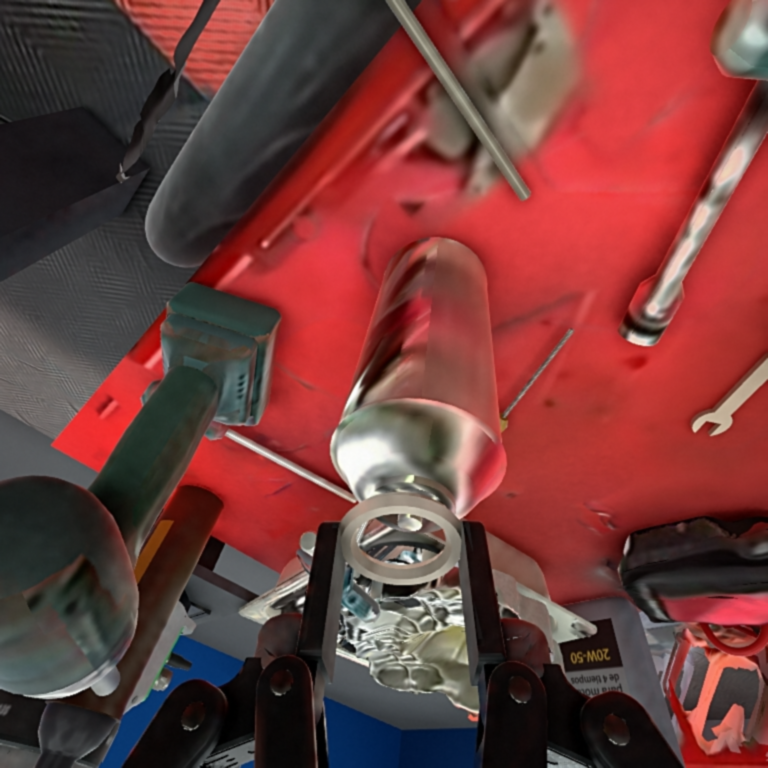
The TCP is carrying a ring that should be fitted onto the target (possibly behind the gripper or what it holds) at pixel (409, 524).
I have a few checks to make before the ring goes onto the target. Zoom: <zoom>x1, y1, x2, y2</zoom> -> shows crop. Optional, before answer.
<zoom>280, 380, 480, 580</zoom>
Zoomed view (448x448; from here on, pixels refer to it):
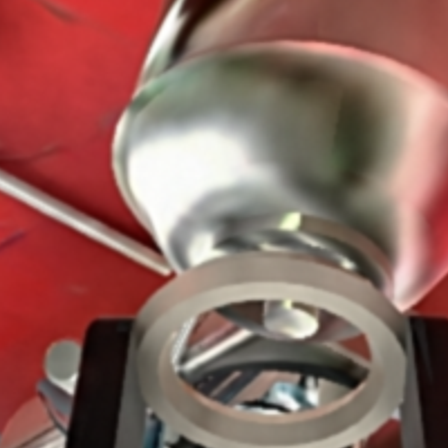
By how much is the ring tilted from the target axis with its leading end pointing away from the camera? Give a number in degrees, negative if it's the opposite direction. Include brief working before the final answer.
Leading end at (271, 344)
10 mm back along its center line: (270, 405)
If it were straight, that would be at (263, 411)
The difference has a component of 5.7 px nearer to the camera
At about 3.52 px/mm, that's 5.7 / 3.52 = 1.6 mm
Its back end leans asin(1.6 / 10) = 9° that way, so its leading end points further from the camera
Final answer: 9
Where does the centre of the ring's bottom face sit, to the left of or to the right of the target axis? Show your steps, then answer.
Leading end at (271, 344), target at (290, 323)
Gap along the axis ≈ 3.6 mm
Pushed straight on, it lands at (273, 322)
Its miss has a component of 16.5 px to the left
Scale that way ≈ 6.79 px/mm
Offset = 16.5 / 6.79 = 2.4 mm
Final answer: left
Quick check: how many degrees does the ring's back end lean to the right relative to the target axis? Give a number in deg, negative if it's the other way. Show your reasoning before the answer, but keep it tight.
Leading end at (271, 344)
10 mm back along its center line: (270, 405)
If it were straight, that would be at (263, 411)
The difference has a component of 6.4 px to the right
At about 7.34 px/mm, that's 6.4 / 7.34 = 0.9 mm
Its back end leans asin(0.9 / 10) = 5° that way, so its leading end points to the left
Final answer: 5
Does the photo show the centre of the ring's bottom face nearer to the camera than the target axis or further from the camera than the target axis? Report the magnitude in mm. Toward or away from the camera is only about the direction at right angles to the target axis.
0.5 mm further
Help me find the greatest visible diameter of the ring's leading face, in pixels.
275
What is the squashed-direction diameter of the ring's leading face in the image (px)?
183
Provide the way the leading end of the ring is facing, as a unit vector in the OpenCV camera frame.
[0.05, -0.52, 0.85]
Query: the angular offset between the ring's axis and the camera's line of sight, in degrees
51
